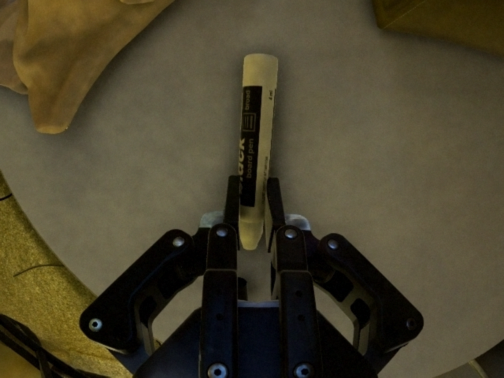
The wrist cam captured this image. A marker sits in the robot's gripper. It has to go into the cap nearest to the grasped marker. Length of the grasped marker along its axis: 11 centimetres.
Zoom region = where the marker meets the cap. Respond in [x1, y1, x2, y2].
[200, 170, 350, 320]
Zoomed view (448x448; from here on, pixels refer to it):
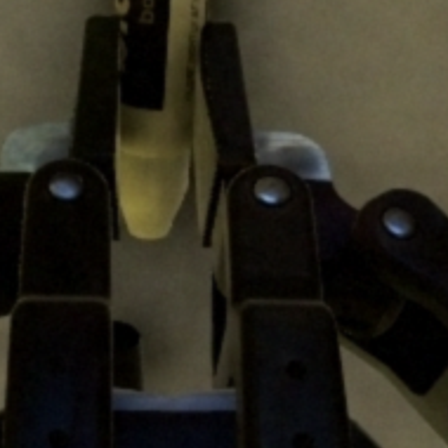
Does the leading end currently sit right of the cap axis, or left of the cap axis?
right
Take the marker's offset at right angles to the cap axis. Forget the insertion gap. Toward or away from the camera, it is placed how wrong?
Too much toward the camera
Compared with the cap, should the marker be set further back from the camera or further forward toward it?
Further back
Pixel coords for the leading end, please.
(148, 230)
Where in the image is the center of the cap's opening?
(107, 338)
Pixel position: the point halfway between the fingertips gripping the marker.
(157, 55)
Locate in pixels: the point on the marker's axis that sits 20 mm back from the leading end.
(154, 138)
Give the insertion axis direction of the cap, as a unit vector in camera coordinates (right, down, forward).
[-0.03, 0.98, 0.21]
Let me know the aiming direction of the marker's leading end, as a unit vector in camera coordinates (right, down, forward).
[-0.06, 0.97, 0.24]
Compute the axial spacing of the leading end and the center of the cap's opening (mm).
29
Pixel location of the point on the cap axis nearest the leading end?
(107, 223)
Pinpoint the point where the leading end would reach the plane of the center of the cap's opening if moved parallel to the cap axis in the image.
(145, 345)
